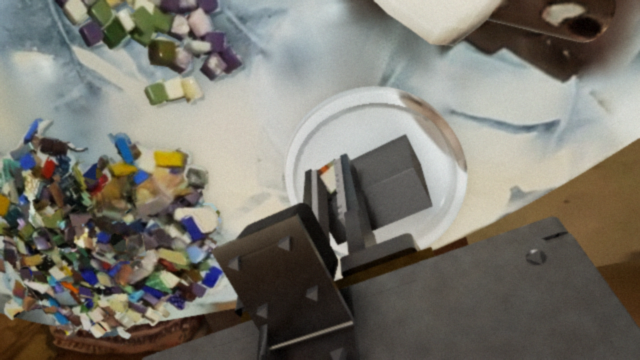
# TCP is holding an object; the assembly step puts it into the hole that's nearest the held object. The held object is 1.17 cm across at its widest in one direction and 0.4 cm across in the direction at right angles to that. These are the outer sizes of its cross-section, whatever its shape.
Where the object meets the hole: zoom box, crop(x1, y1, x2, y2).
crop(290, 130, 390, 230)
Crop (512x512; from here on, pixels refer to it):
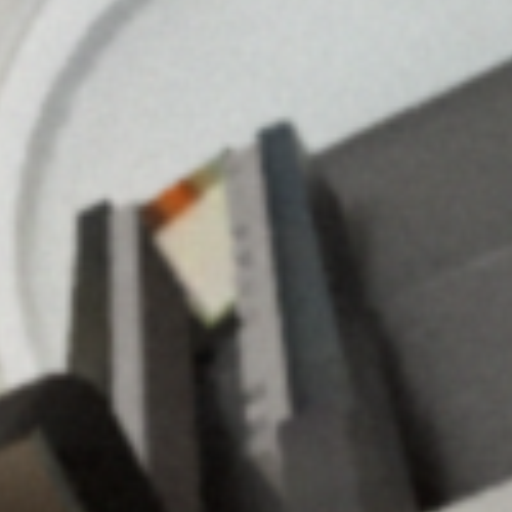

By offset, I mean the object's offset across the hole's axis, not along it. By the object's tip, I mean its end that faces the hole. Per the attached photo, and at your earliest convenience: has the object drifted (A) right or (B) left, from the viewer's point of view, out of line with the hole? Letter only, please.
A

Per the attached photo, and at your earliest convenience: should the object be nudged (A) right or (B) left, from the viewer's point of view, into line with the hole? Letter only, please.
B

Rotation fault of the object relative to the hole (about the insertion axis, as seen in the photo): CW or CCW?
CCW

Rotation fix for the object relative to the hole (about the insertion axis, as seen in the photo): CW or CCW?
CW

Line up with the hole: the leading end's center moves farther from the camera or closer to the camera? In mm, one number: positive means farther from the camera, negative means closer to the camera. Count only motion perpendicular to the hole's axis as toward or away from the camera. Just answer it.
-2.3

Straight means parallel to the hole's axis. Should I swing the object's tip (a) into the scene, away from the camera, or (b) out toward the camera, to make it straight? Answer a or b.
b

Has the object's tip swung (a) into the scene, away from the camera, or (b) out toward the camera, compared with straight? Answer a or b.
a

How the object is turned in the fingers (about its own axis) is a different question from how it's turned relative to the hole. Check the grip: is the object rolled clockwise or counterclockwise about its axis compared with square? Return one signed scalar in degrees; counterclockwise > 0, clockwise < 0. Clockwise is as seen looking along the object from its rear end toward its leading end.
22

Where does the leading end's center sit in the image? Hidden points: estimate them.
[247, 288]

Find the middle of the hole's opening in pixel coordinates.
[243, 340]

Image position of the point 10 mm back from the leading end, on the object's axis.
[207, 216]

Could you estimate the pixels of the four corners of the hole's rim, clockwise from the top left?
[194, 354], [299, 307], [295, 325], [188, 373]

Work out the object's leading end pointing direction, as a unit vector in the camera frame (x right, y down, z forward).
[0.44, 0.73, 0.52]

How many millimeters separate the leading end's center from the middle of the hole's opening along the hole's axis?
4.0 mm

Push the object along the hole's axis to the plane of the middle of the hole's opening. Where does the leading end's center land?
[265, 320]

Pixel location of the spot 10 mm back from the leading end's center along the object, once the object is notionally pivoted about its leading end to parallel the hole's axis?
[202, 207]

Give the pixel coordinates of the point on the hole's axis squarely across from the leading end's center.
[225, 308]
